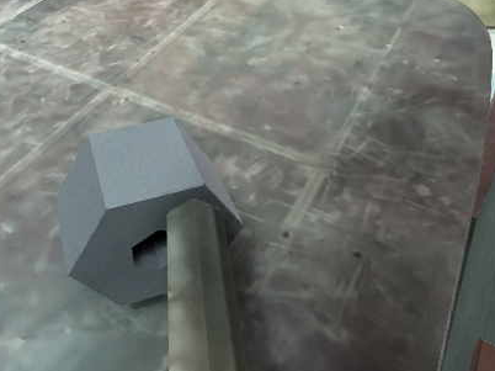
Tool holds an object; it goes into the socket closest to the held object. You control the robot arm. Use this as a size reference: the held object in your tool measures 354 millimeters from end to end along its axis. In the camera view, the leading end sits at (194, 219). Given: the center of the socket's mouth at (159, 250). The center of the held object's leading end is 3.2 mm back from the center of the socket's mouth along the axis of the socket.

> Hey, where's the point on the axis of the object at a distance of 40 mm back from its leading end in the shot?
(203, 320)
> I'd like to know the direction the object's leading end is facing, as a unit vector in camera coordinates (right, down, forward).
[-0.05, -0.46, 0.88]
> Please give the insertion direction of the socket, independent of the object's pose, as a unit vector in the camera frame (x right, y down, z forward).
[-0.31, -0.55, 0.78]
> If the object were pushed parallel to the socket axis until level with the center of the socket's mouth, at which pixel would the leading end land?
(191, 212)
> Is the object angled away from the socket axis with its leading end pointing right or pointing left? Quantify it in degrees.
right, 13.0°
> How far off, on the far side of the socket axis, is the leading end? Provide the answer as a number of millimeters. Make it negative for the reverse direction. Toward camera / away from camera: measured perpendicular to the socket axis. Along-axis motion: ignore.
-14
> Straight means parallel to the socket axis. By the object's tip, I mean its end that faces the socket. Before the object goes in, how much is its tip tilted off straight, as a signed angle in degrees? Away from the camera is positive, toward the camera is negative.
+11.0°
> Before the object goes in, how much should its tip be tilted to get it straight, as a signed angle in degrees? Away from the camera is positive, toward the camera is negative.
-11.0°
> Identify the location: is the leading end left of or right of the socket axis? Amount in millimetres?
right, 15 mm
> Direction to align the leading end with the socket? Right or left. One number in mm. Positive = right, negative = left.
-15
